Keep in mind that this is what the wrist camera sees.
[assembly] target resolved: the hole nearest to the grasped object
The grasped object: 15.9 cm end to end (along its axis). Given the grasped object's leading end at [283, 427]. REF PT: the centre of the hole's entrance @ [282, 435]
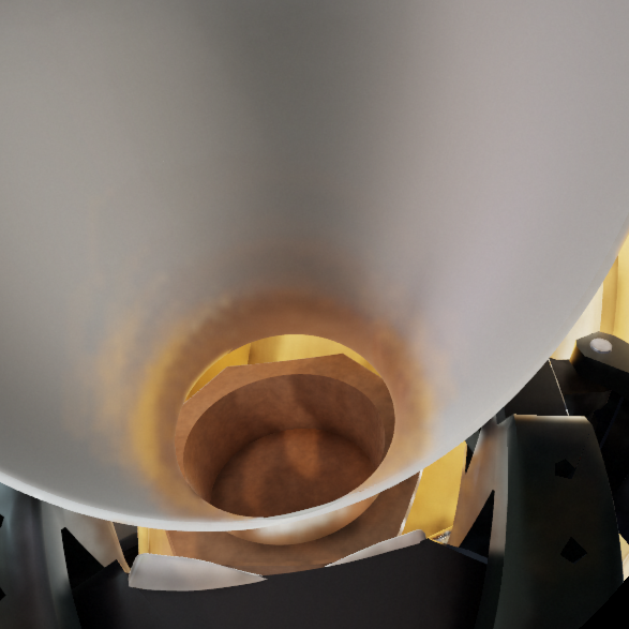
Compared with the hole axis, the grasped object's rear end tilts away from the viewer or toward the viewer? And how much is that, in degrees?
23° toward

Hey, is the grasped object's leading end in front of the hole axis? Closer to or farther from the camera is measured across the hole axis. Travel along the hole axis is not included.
yes

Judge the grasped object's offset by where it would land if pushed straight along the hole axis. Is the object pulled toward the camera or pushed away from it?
pulled
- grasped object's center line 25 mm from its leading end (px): [274, 393]
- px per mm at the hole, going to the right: 2.6
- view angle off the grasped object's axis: 22°
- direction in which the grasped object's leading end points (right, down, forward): [0.15, 0.72, 0.67]
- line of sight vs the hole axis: 43°
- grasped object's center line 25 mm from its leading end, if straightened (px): [272, 367]
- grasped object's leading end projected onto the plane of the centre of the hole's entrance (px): [289, 456]
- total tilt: 23°
